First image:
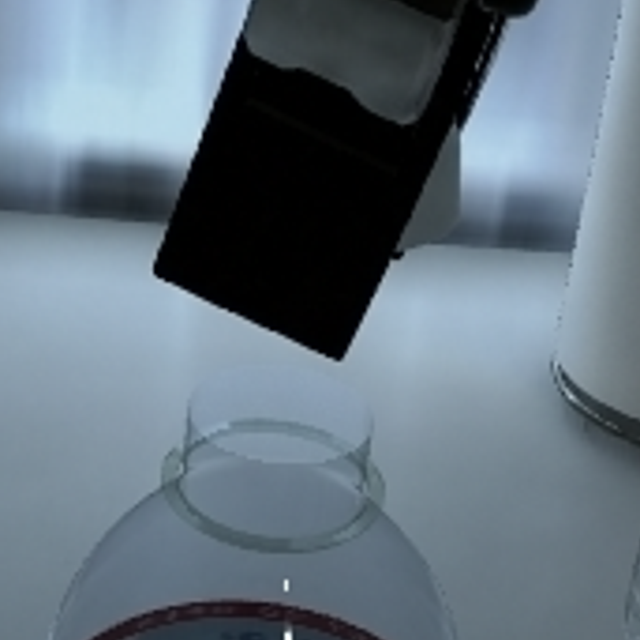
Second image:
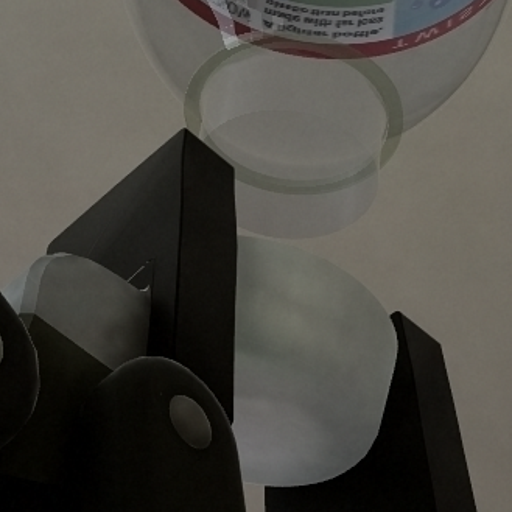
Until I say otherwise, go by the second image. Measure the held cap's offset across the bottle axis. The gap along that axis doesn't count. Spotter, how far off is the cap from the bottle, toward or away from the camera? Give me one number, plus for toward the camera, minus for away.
+4 mm
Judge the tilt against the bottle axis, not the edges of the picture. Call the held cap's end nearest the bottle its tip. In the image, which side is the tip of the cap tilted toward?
Right
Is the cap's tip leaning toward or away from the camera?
It's leaning toward the camera.
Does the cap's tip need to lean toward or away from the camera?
It needs to lean away from the camera.
